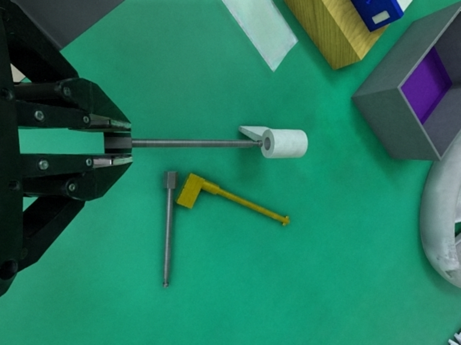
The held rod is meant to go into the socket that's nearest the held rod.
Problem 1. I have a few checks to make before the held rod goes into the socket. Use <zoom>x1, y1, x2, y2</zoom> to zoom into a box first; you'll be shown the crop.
<zoom>180, 100, 280, 200</zoom>
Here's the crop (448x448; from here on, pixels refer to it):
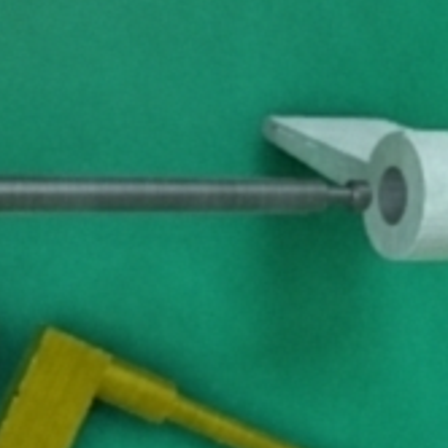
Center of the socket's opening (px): (392, 195)
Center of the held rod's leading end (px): (366, 195)
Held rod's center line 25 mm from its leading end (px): (246, 195)
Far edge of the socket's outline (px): (377, 195)
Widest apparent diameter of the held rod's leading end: 33 px
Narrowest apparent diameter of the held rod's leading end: 18 px
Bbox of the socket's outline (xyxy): [377, 165, 407, 225]
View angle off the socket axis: 61°
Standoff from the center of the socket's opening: 6.3 mm
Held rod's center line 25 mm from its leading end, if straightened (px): (240, 195)
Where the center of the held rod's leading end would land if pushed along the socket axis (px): (396, 195)
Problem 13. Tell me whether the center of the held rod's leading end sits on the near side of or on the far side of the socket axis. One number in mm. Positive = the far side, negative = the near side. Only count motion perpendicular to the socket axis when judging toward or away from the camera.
-1.7
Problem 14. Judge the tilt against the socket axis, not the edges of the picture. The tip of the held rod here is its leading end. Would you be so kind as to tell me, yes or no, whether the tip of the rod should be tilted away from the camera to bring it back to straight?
No
